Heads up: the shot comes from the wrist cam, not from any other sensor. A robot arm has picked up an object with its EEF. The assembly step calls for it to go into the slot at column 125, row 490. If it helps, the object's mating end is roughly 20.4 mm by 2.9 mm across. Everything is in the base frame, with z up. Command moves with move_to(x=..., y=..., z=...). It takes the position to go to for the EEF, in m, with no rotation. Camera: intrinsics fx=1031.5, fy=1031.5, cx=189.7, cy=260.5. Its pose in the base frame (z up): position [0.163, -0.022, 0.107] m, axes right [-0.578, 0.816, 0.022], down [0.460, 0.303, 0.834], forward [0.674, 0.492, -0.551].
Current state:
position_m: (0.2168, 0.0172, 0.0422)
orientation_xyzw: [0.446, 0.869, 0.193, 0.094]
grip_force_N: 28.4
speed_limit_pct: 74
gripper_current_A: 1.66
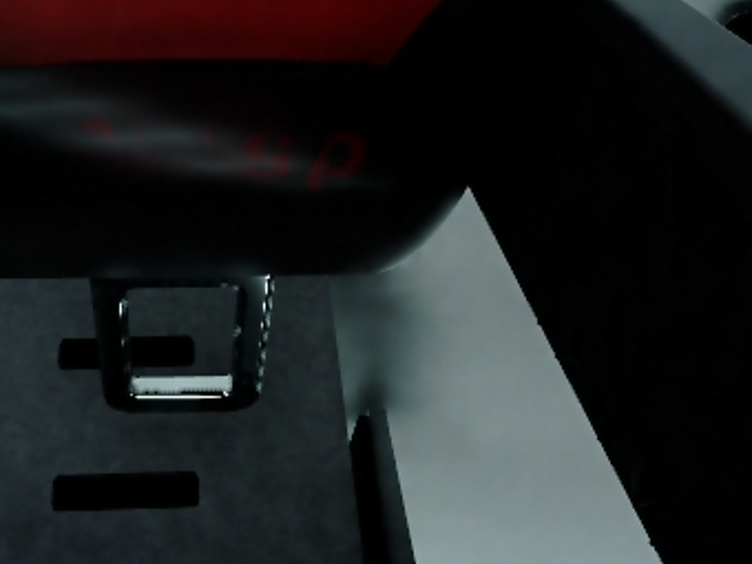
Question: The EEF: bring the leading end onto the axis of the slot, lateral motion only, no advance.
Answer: move_to(x=0.2224, y=0.0095, z=0.0415)
